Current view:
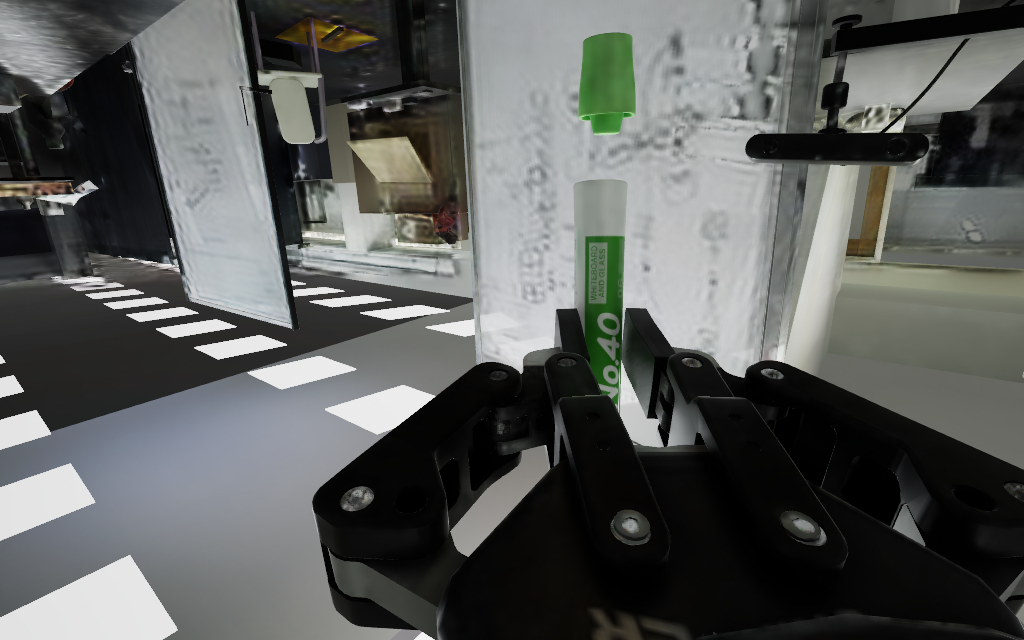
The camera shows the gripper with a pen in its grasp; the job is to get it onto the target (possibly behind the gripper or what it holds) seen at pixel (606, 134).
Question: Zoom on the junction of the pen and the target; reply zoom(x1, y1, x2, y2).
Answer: zoom(510, 110, 700, 300)
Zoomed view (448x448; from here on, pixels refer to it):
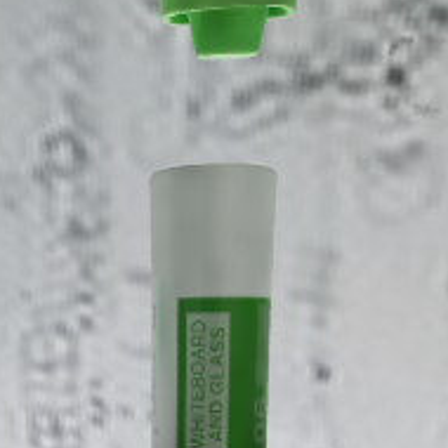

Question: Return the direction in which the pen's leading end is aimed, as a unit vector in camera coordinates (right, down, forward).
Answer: [-0.01, -0.99, -0.13]

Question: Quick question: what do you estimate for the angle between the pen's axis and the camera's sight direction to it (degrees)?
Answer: 81.5

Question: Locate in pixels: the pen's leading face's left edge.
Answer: (149, 174)

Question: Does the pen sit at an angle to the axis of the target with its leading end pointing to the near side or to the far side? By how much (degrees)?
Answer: 8.8° to the far side

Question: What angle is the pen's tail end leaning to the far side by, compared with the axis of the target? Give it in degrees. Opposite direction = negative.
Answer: -8.8

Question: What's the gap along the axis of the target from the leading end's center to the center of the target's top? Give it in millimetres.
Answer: 15.7 mm

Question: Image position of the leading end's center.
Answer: (212, 172)

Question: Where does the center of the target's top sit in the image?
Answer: (227, 57)

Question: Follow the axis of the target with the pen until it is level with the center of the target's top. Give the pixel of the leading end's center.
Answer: (214, 57)
